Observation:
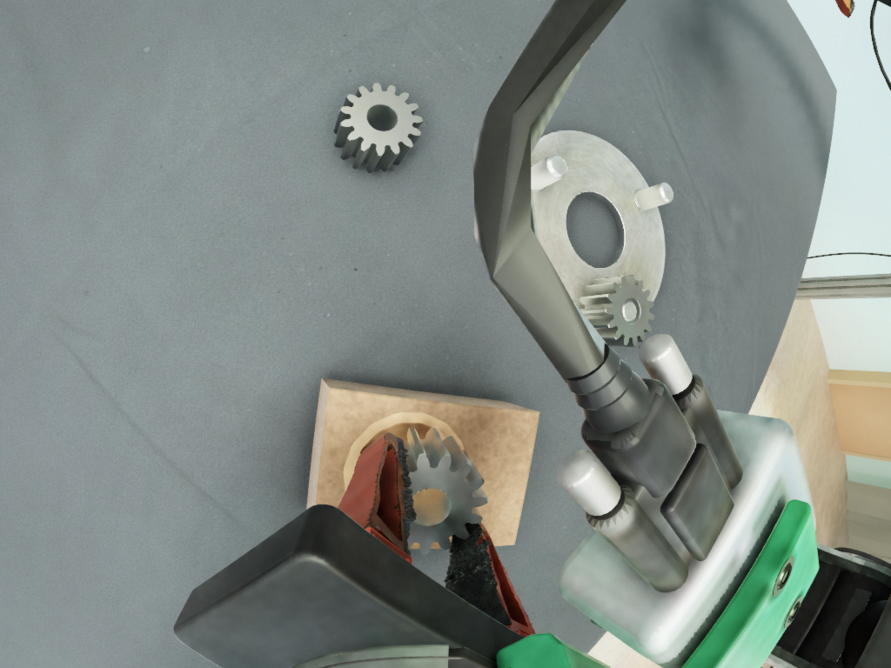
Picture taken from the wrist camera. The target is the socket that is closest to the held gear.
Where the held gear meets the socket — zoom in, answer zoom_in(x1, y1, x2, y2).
zoom_in(280, 360, 520, 600)
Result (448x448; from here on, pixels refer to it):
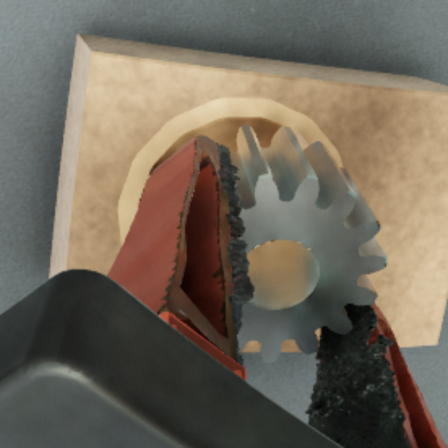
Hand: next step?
Swing the held gear's rear end 9° to the right and 9° toward the top of the picture, pivoting on its leading end. Shift the held gear 5.3 mm toward the bottom of the picture. Then slide it straight in.
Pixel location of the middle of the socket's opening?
(238, 214)
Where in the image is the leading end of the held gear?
(257, 214)
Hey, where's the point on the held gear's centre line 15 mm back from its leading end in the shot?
(269, 248)
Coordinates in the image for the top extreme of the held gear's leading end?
(258, 123)
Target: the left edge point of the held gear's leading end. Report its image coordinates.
(158, 216)
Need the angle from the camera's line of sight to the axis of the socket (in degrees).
24
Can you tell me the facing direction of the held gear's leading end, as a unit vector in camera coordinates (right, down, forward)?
[-0.21, -0.15, 0.97]
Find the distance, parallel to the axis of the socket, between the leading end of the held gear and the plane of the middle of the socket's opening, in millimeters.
16.3 mm
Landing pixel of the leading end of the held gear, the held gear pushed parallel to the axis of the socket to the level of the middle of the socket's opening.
(236, 193)
